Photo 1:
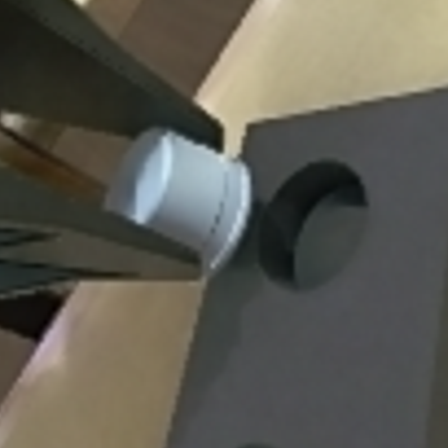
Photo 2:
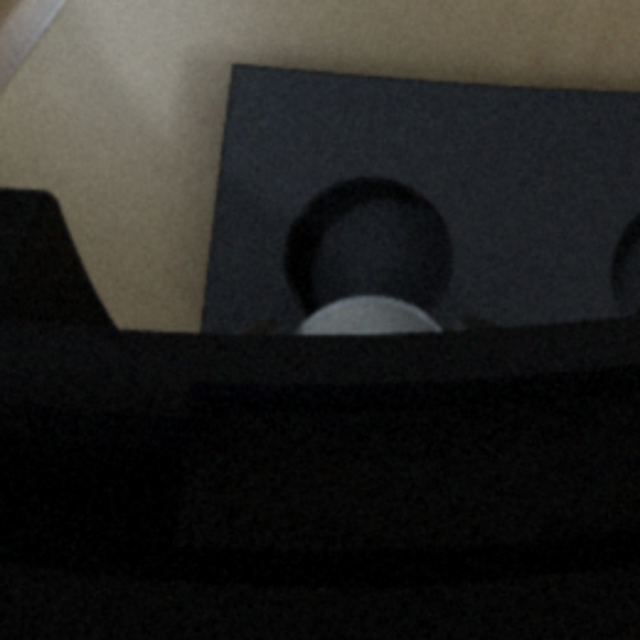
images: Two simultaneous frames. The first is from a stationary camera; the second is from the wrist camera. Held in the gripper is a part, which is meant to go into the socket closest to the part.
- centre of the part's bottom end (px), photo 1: (212, 219)
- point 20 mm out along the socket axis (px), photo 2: (368, 260)
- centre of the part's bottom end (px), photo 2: (369, 375)
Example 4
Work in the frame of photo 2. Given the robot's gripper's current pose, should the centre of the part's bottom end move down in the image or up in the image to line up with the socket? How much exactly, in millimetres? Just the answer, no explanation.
22.1 mm up
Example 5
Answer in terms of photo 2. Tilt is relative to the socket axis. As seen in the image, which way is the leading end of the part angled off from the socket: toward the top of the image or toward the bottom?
top
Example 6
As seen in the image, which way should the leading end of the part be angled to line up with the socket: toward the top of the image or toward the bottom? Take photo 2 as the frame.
bottom
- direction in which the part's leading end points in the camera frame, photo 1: [0.82, 0.42, 0.37]
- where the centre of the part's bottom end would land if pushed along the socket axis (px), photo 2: (369, 368)
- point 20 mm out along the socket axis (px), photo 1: (253, 189)
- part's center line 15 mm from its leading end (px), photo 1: (162, 197)
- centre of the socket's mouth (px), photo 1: (310, 223)
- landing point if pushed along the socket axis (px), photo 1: (242, 235)
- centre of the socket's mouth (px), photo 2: (368, 259)
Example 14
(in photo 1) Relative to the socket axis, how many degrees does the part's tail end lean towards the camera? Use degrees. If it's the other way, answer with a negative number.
-9
